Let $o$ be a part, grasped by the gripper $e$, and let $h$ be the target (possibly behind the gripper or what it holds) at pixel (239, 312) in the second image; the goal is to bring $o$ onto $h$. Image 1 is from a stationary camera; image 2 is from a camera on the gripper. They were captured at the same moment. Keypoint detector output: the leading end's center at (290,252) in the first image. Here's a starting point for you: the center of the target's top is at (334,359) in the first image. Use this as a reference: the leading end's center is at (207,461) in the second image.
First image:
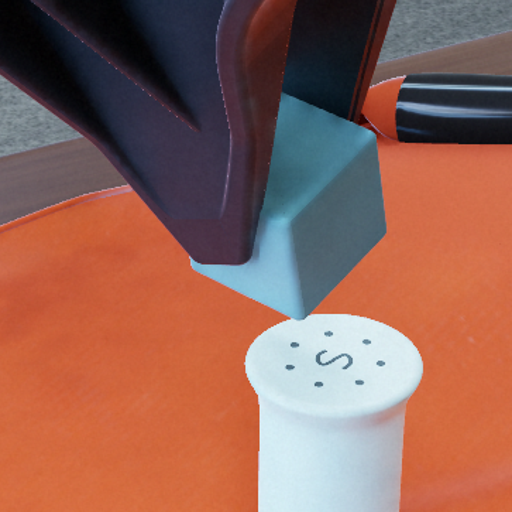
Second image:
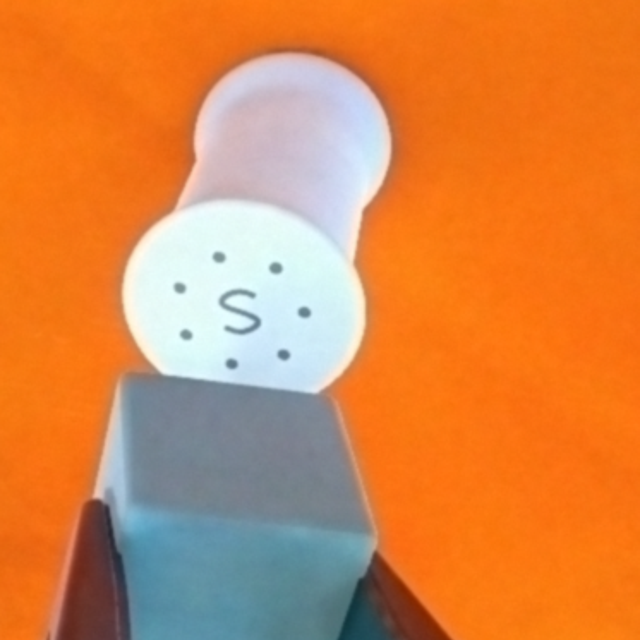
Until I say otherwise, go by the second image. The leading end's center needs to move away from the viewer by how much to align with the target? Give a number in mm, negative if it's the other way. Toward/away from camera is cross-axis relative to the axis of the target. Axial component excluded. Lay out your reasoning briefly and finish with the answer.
The second image: leading end at (207,461), target at (239,312)
The first image: leading end at (290,252), target at (334,359)
Let g be the gap along the axis, d the offset away from the second image's camera, and s the offset to the right in the second image
s ≈ 1.3 mm
In the second image it looks 17.0 mm out along the axis: 0.55 g + 0.84 d - 0.01 s = 17.0
In the first image it looks 17.0 mm out along the axis: 0.83 g + 0.34 d - 0.45 s = 17.0
Solving: g = 17.6 mm, d = 8.7 mm
=> -8.7

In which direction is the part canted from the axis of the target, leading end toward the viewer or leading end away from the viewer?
away

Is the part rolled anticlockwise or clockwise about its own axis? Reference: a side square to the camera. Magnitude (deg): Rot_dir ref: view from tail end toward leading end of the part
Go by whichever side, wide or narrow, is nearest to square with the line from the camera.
19° clockwise

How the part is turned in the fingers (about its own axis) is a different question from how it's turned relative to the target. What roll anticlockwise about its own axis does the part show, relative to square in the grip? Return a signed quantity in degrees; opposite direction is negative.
-2

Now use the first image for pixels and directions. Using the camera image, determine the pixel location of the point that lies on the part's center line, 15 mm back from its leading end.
(279,186)

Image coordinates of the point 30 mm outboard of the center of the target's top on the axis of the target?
(339,201)

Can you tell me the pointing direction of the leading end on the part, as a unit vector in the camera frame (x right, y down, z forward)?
[0.12, 0.65, 0.75]

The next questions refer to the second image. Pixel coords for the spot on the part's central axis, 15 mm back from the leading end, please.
(221,556)

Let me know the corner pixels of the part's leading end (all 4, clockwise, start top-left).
(120,363), (338,391), (286,549), (85,526)

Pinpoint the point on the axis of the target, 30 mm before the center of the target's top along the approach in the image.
(192,469)

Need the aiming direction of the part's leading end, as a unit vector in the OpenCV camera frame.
[-0.02, -0.53, 0.85]

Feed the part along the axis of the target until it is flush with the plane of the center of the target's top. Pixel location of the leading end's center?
(233,372)

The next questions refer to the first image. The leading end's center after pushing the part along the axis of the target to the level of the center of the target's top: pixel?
(287,343)
